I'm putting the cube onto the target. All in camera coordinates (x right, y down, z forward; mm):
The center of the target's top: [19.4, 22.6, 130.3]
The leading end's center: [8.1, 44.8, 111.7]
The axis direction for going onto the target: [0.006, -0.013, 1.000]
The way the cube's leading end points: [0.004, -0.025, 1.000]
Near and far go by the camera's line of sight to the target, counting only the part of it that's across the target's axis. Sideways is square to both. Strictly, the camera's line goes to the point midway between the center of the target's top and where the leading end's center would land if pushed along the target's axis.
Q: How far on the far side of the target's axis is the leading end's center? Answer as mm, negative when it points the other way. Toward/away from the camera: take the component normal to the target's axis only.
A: 16.7
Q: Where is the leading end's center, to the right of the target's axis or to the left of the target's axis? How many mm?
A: left, 18.1 mm
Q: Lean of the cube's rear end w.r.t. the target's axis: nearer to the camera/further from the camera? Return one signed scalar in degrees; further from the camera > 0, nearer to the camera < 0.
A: 1
